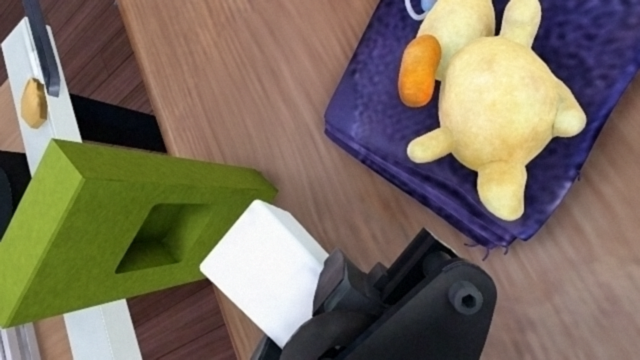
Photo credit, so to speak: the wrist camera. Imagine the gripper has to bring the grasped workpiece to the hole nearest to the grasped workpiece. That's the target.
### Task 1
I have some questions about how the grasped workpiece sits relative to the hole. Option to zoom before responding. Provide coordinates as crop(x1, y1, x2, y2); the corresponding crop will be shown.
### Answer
crop(90, 60, 370, 340)
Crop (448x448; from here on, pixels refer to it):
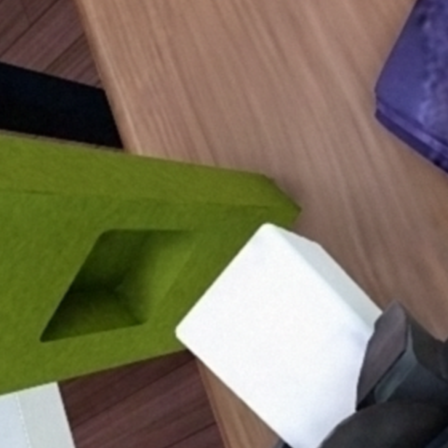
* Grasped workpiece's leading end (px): (250, 281)
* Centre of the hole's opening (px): (127, 282)
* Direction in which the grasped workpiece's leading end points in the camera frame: [-0.71, -0.60, 0.36]
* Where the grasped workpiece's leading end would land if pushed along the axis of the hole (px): (193, 223)
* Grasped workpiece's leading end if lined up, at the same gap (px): (183, 346)

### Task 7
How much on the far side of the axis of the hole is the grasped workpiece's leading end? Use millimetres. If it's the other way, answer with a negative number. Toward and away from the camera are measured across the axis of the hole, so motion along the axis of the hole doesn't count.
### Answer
-1.8

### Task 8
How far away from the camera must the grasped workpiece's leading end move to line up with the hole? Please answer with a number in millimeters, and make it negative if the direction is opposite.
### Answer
1.8

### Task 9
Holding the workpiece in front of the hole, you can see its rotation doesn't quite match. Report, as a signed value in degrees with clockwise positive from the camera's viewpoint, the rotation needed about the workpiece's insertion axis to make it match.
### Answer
-13.2 degrees

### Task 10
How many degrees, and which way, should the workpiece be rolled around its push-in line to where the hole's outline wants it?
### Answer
13.2° counterclockwise.

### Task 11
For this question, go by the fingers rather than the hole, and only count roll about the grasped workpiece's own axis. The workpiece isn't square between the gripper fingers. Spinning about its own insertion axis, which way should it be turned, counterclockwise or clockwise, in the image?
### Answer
counterclockwise

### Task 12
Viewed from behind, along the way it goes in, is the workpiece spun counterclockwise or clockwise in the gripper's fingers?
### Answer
clockwise

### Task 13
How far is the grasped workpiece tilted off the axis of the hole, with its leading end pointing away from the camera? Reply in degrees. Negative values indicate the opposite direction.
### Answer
-1.0

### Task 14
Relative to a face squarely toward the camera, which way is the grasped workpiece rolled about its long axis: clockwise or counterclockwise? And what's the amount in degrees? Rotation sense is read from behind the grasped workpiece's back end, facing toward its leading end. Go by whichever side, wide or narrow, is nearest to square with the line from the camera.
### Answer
15.0° counterclockwise
